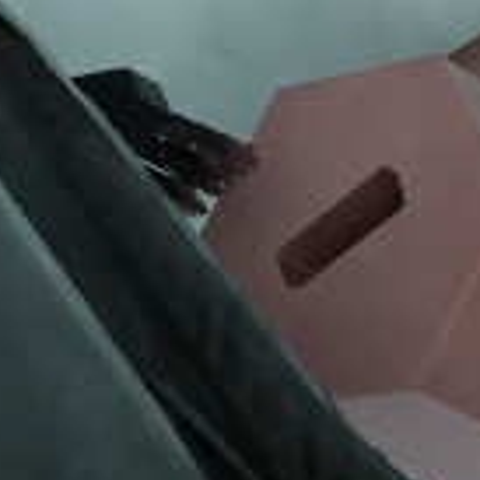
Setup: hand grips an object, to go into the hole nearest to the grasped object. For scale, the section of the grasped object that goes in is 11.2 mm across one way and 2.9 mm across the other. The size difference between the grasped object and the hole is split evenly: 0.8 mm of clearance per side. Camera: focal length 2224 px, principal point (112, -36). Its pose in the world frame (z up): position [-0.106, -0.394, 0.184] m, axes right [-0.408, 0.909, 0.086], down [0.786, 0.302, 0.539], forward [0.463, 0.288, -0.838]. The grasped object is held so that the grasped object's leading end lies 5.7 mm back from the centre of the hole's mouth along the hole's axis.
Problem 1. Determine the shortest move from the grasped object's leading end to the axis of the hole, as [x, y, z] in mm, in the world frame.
[-5.6, 3.9, 5.9]

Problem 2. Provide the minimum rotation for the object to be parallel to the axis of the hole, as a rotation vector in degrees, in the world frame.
[2, -1, 0]

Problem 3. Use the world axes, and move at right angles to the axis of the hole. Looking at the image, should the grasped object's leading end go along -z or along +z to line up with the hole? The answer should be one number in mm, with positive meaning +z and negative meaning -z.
+6

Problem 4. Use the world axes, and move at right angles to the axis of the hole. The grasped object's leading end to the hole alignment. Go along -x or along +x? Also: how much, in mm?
6 mm -x

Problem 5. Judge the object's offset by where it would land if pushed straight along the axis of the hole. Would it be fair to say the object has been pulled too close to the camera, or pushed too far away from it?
pushed
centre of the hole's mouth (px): (340, 227)
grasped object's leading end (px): (213, 196)
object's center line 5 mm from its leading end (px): (174, 177)
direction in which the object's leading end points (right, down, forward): [0.65, 0.37, 0.67]
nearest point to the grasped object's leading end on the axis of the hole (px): (297, 204)
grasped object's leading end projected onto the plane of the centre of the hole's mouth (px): (256, 219)
